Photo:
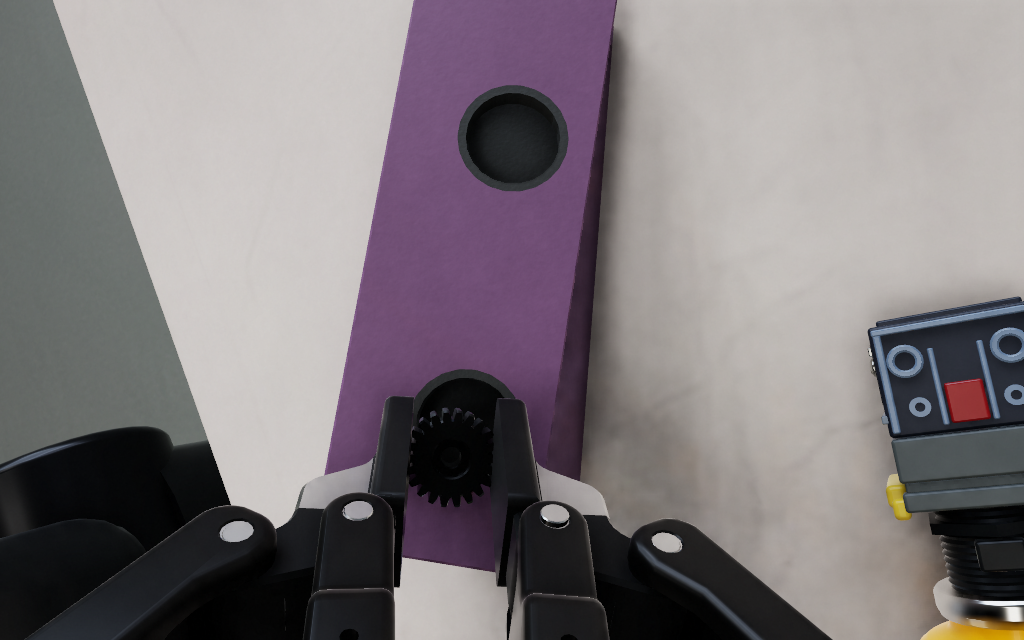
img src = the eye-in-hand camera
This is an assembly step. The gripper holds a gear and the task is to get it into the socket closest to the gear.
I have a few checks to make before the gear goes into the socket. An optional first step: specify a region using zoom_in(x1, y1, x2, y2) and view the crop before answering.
zoom_in(330, 320, 590, 580)
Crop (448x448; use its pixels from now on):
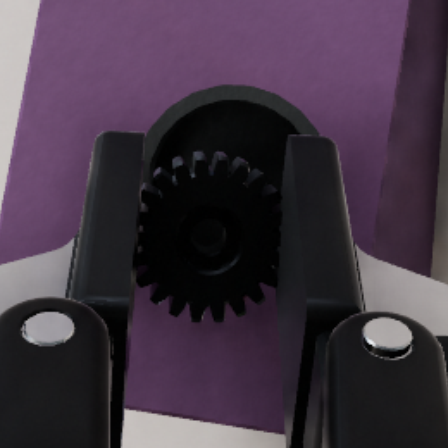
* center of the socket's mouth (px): (232, 185)
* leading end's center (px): (206, 229)
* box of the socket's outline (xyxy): [148, 100, 316, 271]
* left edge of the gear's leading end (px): (127, 230)
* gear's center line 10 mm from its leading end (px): (209, 237)
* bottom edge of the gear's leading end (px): (205, 308)
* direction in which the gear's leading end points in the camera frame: [-0.11, 0.06, 0.99]
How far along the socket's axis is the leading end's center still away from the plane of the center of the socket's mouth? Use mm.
Can't tell exactly when looking along the axis: probably 0 to 16 mm. A side view would settle it.
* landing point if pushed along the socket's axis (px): (209, 227)
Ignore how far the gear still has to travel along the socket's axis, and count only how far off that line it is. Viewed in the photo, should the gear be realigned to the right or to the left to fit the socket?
Right
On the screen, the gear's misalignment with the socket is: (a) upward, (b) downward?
(b) downward
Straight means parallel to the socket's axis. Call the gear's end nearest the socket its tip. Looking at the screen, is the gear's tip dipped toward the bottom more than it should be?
No
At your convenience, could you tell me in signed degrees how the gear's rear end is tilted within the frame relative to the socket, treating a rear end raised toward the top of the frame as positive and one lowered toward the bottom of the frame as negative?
-3.7°
